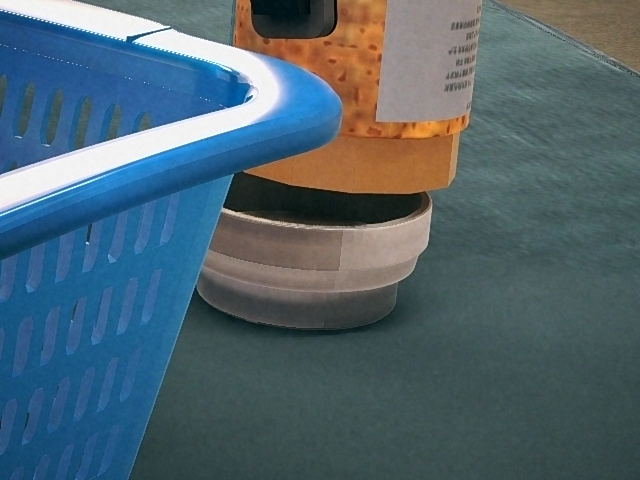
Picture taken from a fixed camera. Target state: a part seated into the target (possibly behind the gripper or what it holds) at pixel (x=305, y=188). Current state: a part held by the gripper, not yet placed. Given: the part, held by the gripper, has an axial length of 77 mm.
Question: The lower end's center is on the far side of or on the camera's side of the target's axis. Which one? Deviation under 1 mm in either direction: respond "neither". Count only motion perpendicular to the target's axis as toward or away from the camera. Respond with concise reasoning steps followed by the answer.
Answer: Lower end at (341, 167), target at (305, 188)
Gap along the axis ≈ 5.8 mm
Pushed straight in, it lands at (339, 187)
Its miss has a component of 4.9 px away from the camera
Scale that way ≈ 1.04 px/mm
Offset = 4.9 / 1.04 = 4.7 mm
So: far side
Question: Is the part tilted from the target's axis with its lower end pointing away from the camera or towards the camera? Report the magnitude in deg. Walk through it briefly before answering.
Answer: If it were straight, the part would be seen about 74° from end-on
It's seen about 78° from end-on
Its rear end leans 78 - 74 = 4° away from the camera, so its lower end points towards the camera
So: towards, 4°
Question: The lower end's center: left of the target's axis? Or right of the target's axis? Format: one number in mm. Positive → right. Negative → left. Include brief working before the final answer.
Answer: Lower end at (341, 167), target at (305, 188)
Gap along the axis ≈ 5.8 mm
Pushed straight in, it lands at (339, 187)
Its miss has a component of 34.1 px right
Scale that way ≈ 3.65 px/mm
Offset = 34.1 / 3.65 = 9.3 mm
So: 9.3
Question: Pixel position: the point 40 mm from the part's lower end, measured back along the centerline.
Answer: (355, 23)
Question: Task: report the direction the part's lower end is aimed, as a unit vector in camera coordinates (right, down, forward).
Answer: [-0.09, 0.97, 0.23]
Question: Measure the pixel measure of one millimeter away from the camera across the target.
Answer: 1.1
